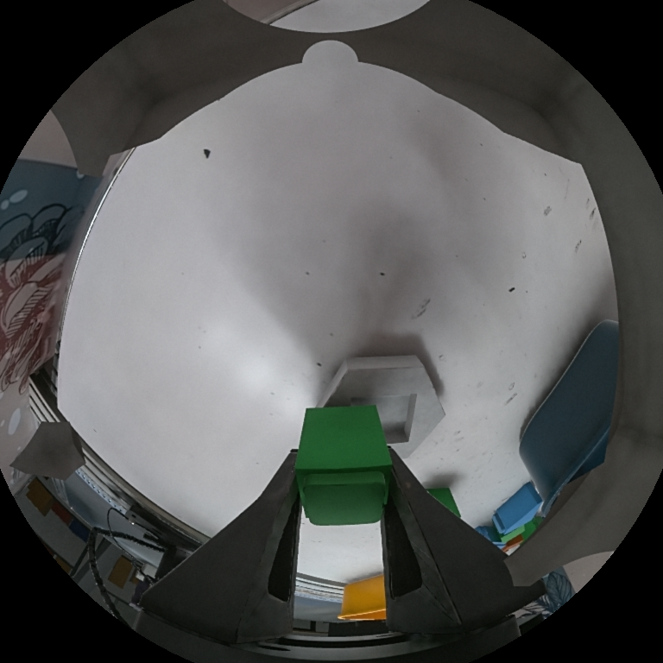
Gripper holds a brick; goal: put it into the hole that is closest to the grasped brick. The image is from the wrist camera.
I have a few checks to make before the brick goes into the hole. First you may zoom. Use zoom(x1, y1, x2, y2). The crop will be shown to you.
zoom(190, 330, 440, 580)
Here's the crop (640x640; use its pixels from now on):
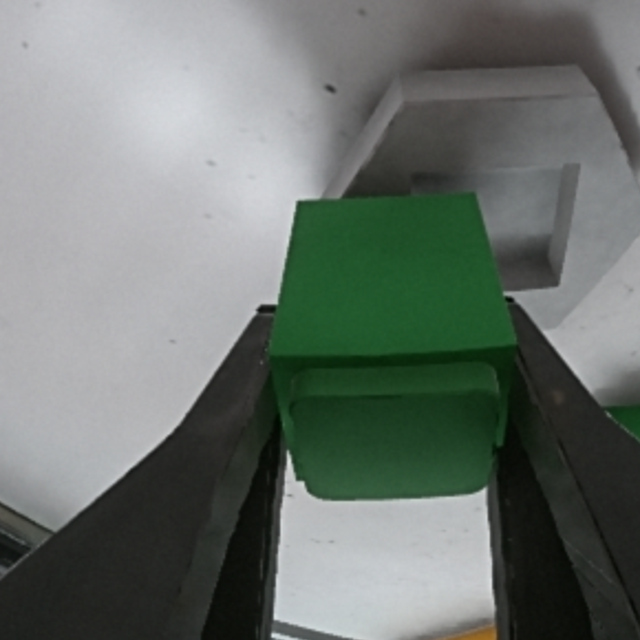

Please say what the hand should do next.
Swing the brick's back end 3° farther from the camera, pivoting on its leading end. Shift the brick 20.7 mm right and 4.7 mm farther from the camera. Then slide it straight in.

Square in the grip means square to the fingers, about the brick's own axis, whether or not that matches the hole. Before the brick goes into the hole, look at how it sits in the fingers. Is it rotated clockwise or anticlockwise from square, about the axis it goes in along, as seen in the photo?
It's rotated anticlockwise from square.
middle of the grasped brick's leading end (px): (389, 266)
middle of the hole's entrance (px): (492, 236)
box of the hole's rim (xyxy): [409, 162, 581, 298]
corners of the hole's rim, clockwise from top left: (411, 172), (581, 162), (558, 287), (409, 298)
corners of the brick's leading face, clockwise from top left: (296, 199), (476, 191), (470, 320), (312, 327)
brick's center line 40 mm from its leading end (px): (395, 436)
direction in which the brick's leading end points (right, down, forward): [0.01, -0.26, 0.97]
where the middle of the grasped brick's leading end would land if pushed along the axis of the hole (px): (387, 236)
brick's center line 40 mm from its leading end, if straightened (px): (398, 444)
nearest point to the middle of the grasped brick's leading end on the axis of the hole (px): (500, 265)
